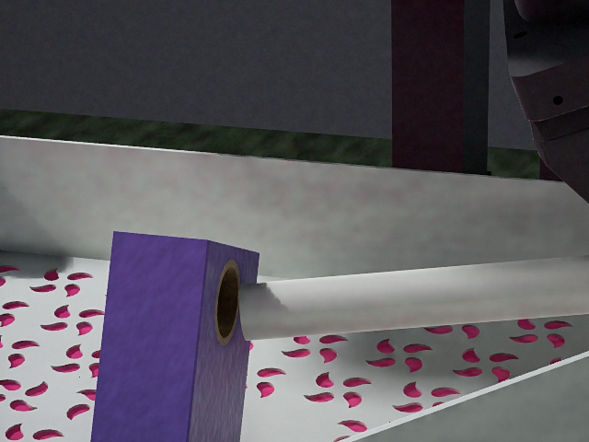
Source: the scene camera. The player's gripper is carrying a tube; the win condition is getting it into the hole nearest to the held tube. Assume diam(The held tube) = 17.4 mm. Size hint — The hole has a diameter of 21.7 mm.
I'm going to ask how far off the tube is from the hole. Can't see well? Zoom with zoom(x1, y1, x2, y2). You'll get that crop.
zoom(180, 160, 450, 430)
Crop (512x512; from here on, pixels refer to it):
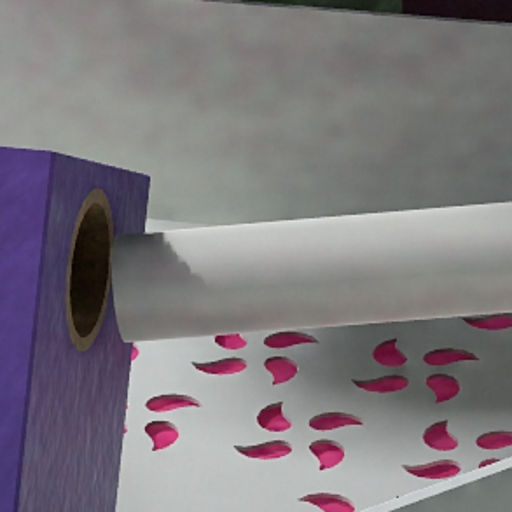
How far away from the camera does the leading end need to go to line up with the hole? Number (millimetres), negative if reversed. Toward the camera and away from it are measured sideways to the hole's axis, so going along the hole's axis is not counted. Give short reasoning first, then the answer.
Leading end at (121,288), hole at (90,270)
Gap along the axis ≈ 5.0 mm
Pushed straight in, it lands at (91,285)
Its miss has a component of 3.1 px away from the camera
Scale that way ≈ 1.71 px/mm
Offset = 3.1 / 1.71 = 1.8 mm
Answer: -1.8
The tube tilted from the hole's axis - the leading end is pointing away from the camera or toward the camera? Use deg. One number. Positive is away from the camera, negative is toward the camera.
-6
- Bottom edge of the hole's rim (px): (83,337)
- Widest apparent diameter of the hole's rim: 135 px
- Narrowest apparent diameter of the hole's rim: 37 px
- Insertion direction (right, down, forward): [-0.97, -0.09, 0.24]
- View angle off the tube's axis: 81°
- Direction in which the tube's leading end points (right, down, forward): [-0.99, 0.09, 0.13]
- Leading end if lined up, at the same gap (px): (119,273)
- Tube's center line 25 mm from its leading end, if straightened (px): (271,304)
